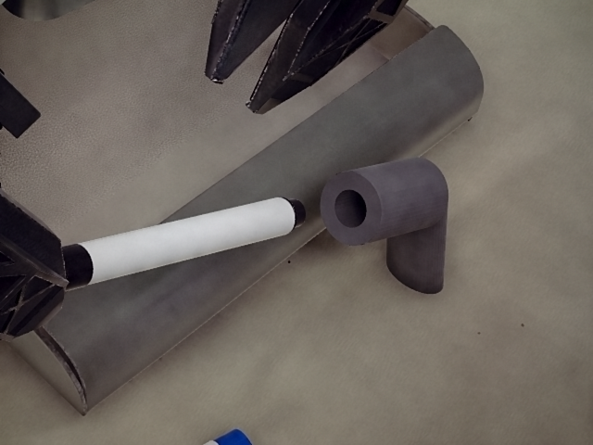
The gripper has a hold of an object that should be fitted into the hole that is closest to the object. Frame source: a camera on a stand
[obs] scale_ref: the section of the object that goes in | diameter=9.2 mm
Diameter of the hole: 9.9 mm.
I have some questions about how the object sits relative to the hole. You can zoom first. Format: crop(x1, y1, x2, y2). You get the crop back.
crop(170, 90, 380, 300)
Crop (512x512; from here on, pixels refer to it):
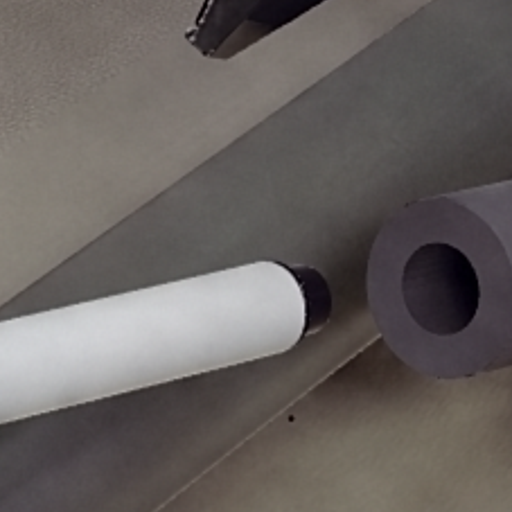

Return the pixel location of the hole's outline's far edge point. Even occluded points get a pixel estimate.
[403, 297]

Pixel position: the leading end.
[306, 298]

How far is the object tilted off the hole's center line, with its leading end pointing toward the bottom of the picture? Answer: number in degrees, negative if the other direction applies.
0

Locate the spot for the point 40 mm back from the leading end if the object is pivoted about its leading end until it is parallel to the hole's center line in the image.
[55, 356]

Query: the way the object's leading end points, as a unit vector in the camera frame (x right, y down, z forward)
[0.66, -0.16, 0.73]

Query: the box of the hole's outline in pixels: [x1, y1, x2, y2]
[401, 242, 479, 335]

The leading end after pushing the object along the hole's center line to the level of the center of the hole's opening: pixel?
[438, 267]

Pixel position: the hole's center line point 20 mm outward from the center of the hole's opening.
[328, 315]

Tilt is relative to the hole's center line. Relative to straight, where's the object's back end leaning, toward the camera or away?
It's leaning away from the camera.

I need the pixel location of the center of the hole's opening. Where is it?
[440, 289]

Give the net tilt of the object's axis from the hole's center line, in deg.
6°
